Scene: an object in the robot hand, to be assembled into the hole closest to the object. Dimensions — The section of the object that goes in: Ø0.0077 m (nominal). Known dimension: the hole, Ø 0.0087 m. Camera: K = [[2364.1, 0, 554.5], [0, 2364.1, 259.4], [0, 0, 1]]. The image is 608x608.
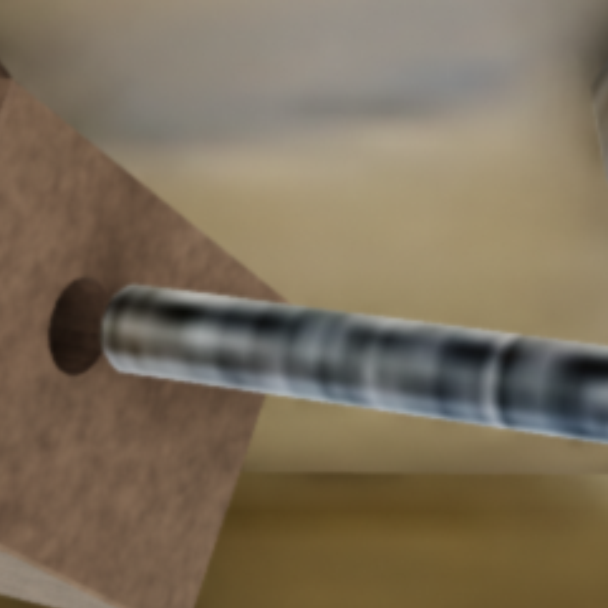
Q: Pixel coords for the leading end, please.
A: (120, 326)

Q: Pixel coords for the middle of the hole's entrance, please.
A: (80, 326)

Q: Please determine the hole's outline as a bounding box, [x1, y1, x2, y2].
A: [48, 276, 110, 375]

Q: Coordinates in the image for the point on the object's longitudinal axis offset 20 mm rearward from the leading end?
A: (317, 354)

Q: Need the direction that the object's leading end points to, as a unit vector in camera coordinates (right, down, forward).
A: [-0.91, -0.10, 0.40]

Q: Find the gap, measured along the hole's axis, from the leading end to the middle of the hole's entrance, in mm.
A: 3.1

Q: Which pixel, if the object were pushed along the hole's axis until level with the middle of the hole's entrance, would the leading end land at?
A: (91, 321)

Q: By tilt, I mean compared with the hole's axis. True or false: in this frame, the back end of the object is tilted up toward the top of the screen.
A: True

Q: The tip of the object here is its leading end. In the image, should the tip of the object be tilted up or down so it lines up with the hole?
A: up

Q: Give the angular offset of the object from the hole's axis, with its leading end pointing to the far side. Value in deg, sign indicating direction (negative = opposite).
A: -1

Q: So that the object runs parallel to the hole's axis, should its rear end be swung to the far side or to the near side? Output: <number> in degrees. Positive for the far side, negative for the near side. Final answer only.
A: -1

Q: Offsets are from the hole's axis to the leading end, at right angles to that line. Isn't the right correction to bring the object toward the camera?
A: Yes

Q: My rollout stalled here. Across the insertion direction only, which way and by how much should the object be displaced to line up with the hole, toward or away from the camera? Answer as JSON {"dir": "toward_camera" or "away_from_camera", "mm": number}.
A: {"dir": "toward_camera", "mm": 1.5}
